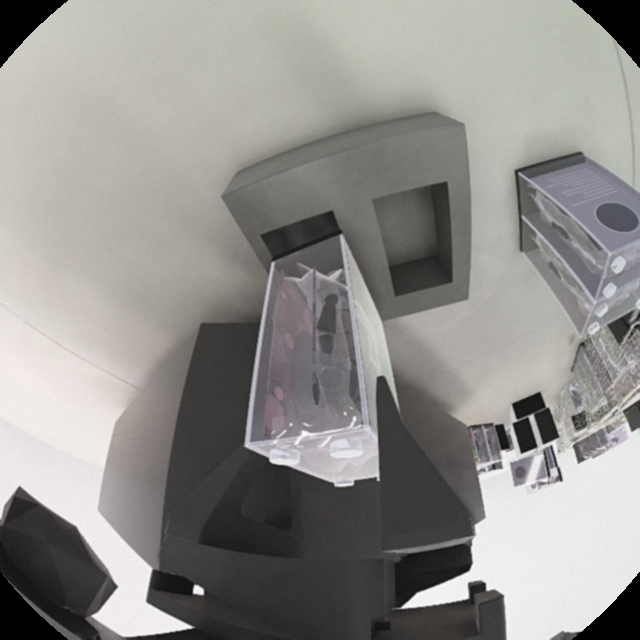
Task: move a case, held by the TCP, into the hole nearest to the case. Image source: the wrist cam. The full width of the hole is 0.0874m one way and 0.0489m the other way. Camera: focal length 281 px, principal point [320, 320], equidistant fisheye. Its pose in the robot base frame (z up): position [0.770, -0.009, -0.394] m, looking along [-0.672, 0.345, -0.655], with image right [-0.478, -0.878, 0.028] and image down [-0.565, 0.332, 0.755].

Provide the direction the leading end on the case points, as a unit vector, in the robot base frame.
[-0.03, 0.01, -1.00]
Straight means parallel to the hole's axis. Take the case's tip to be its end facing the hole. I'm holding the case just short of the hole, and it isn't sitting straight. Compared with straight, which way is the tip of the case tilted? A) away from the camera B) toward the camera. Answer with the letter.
A
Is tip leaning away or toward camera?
away
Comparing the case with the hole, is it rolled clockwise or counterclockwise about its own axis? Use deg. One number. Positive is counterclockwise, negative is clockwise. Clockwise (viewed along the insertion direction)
5
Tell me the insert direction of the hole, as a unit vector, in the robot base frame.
[0.00, 0.00, -1.00]
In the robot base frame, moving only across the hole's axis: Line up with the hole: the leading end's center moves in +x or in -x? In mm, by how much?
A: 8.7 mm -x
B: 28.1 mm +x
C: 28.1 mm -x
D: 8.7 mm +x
D
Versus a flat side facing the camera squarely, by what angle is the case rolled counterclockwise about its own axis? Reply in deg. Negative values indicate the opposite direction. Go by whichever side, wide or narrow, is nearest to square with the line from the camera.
19
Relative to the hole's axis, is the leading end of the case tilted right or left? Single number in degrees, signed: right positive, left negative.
0
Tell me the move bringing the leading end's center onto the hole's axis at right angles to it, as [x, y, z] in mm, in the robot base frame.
[8.7, 6.1, 0.0]
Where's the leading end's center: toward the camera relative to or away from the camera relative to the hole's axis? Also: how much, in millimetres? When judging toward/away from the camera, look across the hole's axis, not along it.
5.3 mm away
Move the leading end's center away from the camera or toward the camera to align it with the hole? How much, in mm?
5.3 mm toward
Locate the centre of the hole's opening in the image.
[318, 272]
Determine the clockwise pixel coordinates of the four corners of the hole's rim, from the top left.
[259, 235], [332, 210], [365, 304], [308, 318]
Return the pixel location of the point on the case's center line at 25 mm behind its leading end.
[335, 317]
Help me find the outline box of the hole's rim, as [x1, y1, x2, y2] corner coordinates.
[259, 210, 365, 318]
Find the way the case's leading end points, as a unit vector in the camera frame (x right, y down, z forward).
[-0.02, -0.73, 0.68]
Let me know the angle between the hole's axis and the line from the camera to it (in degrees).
39
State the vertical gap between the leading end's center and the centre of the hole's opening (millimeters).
14.2
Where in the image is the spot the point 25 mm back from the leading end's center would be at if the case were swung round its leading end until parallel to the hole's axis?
[335, 318]
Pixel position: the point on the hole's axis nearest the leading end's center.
[319, 286]
